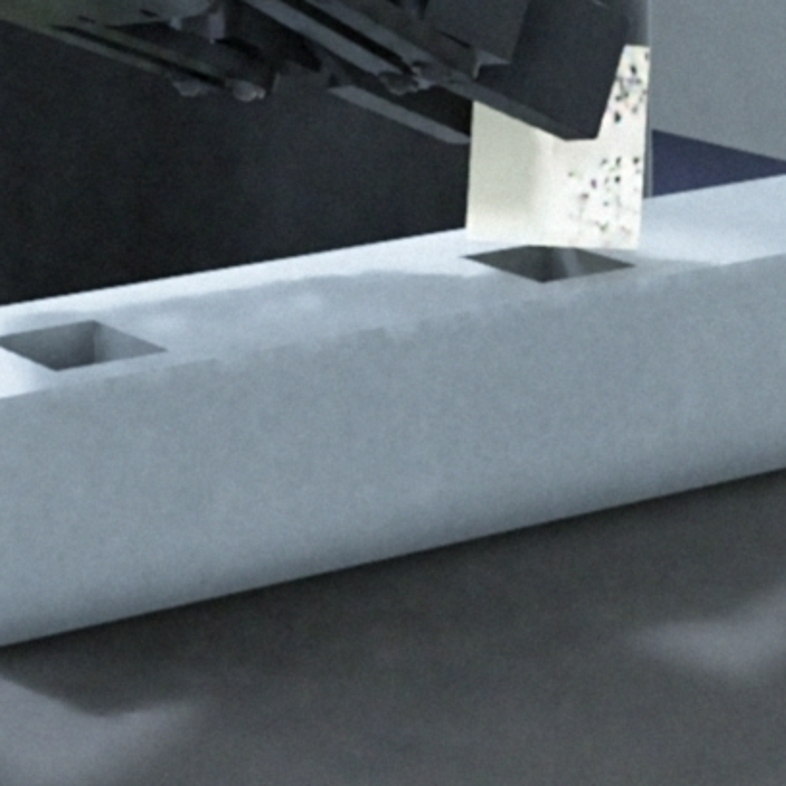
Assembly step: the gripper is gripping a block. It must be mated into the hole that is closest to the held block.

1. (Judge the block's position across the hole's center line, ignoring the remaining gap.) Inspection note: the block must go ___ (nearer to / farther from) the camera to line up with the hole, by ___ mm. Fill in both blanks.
Farther from, 1.6 mm
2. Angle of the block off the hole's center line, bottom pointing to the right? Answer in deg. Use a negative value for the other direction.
-4
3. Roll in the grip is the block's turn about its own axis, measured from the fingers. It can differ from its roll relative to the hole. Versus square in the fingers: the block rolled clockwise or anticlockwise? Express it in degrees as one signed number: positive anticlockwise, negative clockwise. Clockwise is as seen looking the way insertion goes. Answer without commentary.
3
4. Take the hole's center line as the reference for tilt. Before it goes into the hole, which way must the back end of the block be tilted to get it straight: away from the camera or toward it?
The back end must be tilted 12° toward the camera.
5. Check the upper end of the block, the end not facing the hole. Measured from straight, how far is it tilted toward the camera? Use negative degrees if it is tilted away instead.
-12°
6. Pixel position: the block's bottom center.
[551, 244]
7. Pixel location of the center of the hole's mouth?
[547, 261]
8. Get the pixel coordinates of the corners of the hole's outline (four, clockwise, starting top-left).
[456, 256], [552, 240], [639, 266], [542, 283]
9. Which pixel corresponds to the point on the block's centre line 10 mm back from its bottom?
[556, 161]
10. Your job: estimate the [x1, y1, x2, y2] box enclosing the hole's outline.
[456, 240, 639, 283]
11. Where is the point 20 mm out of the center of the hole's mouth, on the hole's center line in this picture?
[544, 98]
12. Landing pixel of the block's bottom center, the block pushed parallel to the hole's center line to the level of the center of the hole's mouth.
[552, 264]
